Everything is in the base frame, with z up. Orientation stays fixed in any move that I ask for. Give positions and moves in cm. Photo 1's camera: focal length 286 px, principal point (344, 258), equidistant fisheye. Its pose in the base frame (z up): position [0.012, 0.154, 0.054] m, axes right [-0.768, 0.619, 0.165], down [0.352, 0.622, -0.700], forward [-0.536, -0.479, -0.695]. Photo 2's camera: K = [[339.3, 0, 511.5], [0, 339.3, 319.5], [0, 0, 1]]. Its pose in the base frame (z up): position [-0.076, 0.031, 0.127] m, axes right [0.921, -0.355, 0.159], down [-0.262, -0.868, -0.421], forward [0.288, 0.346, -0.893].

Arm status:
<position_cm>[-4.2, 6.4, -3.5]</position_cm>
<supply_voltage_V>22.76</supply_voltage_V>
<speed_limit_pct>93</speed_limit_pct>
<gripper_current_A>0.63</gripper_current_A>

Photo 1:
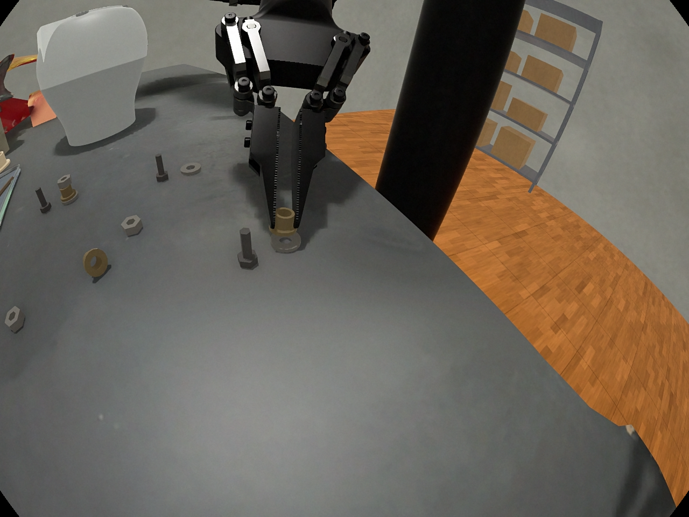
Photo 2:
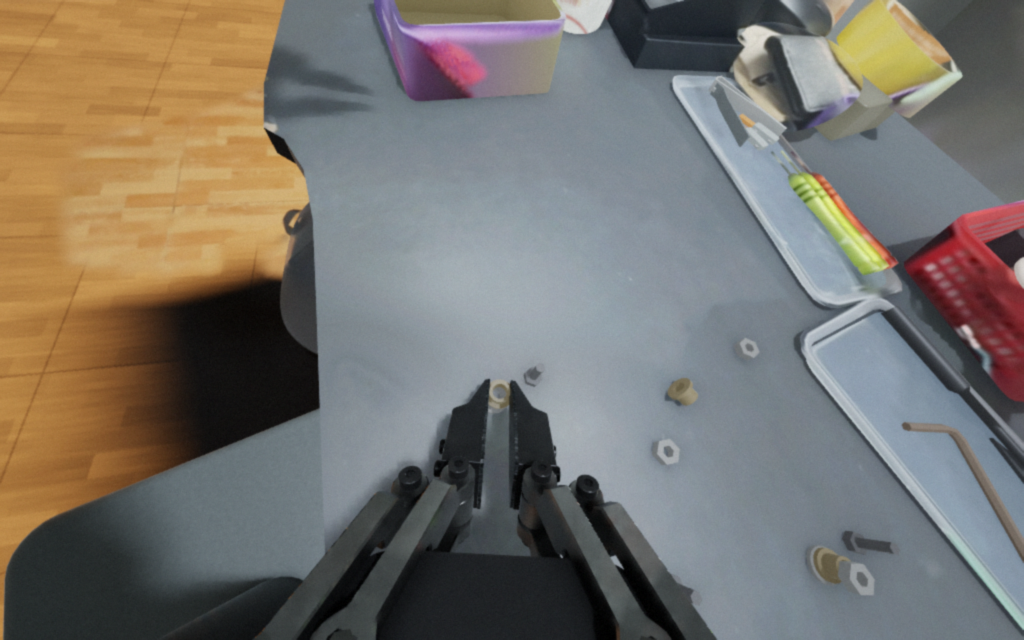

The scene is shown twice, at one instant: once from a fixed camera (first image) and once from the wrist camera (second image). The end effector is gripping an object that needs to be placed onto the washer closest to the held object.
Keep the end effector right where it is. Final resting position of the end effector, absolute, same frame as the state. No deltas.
[-4.2, 6.4, -3.5]
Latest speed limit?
93%
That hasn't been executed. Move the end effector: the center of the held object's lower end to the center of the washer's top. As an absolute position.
[-4.3, 6.5, -4.2]
